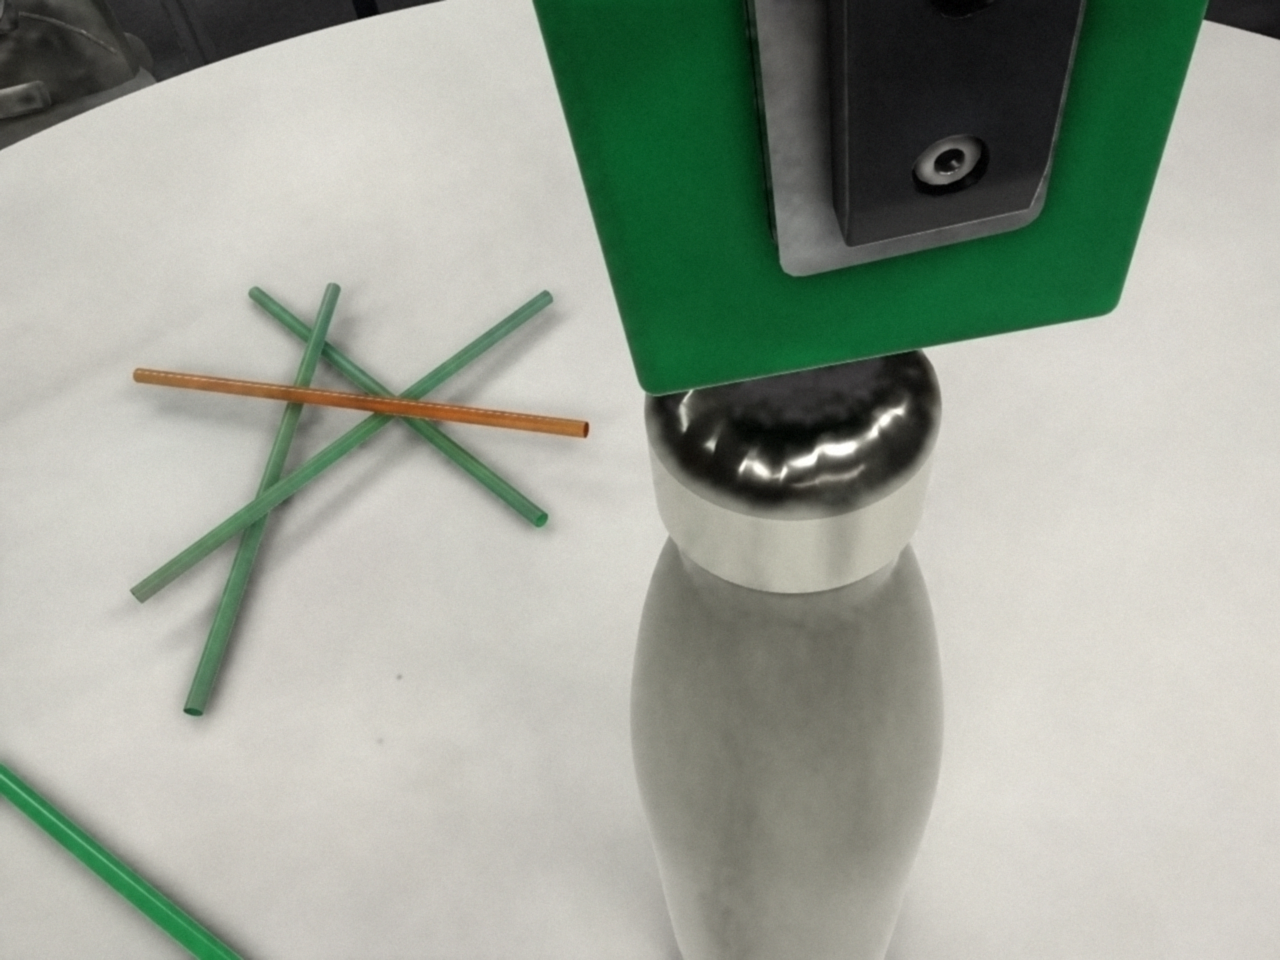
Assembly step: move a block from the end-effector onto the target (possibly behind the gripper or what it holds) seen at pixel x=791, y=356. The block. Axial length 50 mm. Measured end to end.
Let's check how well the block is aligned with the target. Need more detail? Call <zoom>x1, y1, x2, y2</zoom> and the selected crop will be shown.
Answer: <zoom>630, 0, 1280, 650</zoom>
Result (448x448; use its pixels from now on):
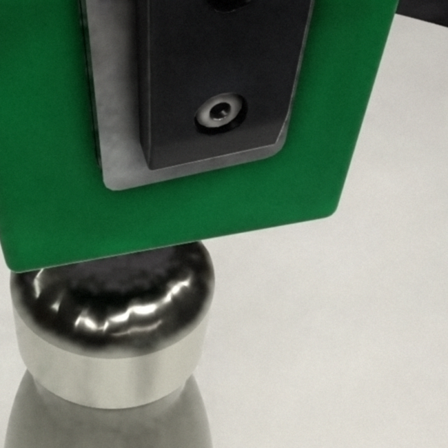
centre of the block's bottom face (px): (139, 145)
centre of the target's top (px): (111, 245)
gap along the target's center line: 25 mm
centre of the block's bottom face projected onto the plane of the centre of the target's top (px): (133, 250)

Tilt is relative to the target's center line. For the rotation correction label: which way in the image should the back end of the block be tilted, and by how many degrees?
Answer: Right, 4°

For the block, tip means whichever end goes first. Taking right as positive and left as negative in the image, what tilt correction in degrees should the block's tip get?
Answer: -4°

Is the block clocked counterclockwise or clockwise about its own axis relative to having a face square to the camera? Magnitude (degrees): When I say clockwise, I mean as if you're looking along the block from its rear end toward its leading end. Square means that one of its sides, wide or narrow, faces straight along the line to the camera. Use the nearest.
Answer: counterclockwise, 10 degrees

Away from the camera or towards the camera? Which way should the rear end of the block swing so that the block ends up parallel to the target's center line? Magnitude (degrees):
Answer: away, 6 degrees

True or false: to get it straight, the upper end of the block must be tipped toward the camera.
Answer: False

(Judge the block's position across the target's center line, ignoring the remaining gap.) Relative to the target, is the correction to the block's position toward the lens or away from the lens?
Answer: Away from the lens

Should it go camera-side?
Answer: No.
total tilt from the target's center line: 7 degrees
